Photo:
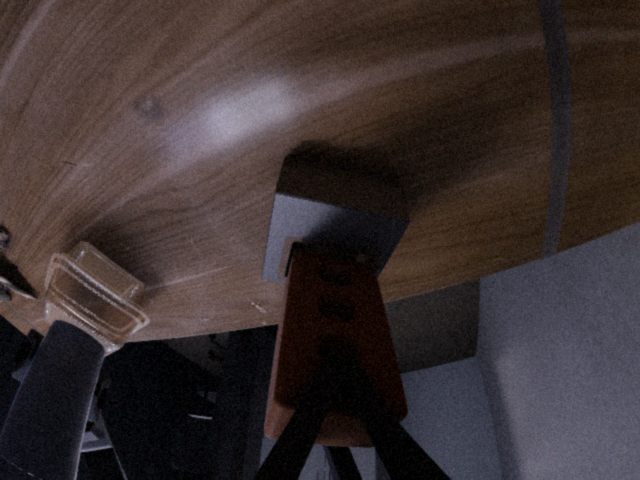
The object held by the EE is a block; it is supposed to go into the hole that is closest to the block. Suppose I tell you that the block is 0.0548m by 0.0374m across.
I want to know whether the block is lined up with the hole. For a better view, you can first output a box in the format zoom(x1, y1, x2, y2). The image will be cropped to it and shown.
zoom(180, 140, 520, 480)
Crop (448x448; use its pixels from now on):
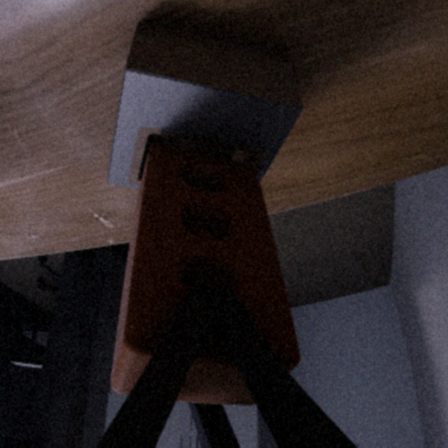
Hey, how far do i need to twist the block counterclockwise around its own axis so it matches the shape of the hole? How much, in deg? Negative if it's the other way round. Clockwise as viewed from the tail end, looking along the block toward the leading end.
1
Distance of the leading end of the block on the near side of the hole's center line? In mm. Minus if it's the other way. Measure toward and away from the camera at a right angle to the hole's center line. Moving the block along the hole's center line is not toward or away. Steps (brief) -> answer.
Leading end at (195, 181), hole at (194, 168)
Gap along the axis ≈ 7.4 mm
Pushed straight in, it lands at (195, 170)
Its miss has a component of 2.1 px to the far side
Scale that way ≈ 1.24 px/mm
Offset = 2.1 / 1.24 = 1.7 mm
Answer: -1.7
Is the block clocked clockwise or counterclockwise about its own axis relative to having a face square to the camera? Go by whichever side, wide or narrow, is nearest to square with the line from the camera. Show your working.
Across its leading end, its midline runs from (145, 170) to (243, 190)
Square to the camera, that would run from (144, 182) to (246, 178)
So it's rolled about 17° clockwise
Answer: Clockwise
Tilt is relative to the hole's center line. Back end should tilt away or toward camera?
away
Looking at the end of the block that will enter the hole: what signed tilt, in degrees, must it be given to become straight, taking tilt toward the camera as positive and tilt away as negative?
14°
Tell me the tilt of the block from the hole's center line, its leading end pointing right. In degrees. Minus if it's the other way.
-2
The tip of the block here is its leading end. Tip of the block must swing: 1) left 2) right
2
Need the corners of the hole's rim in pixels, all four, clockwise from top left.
(148, 132), (257, 153), (233, 197), (137, 180)
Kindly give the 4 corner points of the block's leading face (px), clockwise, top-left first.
(152, 140), (255, 163), (232, 215), (138, 197)
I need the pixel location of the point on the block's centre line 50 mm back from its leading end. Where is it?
(197, 251)
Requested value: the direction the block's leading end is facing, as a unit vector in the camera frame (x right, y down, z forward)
[0.00, -0.49, 0.87]
